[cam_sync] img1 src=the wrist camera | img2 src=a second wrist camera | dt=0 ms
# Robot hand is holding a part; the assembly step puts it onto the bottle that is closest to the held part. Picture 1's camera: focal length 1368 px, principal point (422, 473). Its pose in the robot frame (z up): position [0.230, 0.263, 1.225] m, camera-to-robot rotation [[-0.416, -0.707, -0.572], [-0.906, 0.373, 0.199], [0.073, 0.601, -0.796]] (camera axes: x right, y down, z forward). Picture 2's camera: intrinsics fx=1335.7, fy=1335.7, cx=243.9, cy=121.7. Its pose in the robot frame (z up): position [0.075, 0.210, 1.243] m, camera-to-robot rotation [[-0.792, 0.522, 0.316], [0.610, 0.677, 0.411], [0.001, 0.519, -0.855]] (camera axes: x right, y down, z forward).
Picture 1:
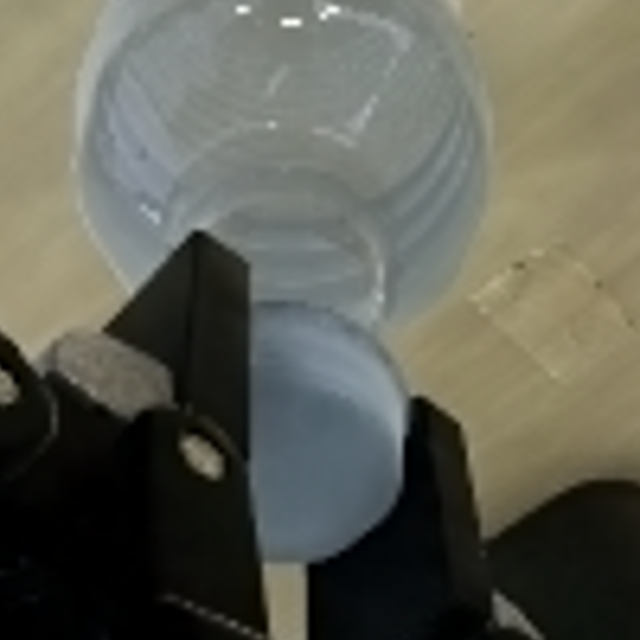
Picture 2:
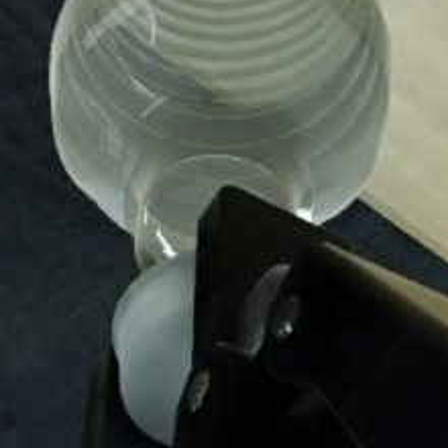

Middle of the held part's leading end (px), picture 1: (281, 408)
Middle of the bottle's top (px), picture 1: (283, 292)
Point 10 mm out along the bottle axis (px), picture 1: (282, 332)
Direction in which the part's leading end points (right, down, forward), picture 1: [-0.03, -0.65, 0.76]
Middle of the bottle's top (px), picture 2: (217, 221)
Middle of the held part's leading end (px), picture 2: (216, 327)
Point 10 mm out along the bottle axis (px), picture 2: (216, 259)
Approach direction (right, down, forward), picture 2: [0.00, -0.52, 0.86]
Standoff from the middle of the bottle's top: 26 mm
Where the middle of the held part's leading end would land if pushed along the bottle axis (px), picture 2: (219, 220)
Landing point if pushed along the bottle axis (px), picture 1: (283, 294)
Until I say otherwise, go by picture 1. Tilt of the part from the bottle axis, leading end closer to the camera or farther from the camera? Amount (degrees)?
4° closer
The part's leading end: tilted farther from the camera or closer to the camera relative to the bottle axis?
Closer
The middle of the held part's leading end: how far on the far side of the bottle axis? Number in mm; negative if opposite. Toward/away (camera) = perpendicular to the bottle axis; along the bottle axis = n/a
0
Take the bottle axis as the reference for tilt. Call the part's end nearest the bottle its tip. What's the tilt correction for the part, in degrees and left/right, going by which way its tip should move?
2° left
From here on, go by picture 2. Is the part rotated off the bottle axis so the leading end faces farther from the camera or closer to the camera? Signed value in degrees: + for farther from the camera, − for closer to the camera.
-1
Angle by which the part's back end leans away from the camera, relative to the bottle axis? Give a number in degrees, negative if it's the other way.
1
